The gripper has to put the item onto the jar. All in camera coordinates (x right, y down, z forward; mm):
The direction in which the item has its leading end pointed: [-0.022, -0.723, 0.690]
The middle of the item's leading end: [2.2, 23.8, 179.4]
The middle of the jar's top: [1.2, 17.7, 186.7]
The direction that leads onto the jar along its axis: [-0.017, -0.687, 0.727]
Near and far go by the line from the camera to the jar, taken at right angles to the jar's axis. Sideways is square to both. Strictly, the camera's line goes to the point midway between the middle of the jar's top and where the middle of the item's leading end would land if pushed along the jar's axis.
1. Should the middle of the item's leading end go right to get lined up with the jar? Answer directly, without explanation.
No
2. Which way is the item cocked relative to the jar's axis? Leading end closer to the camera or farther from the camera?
Closer
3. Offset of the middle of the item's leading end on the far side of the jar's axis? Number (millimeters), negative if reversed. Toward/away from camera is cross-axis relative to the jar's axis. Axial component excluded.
-0.5
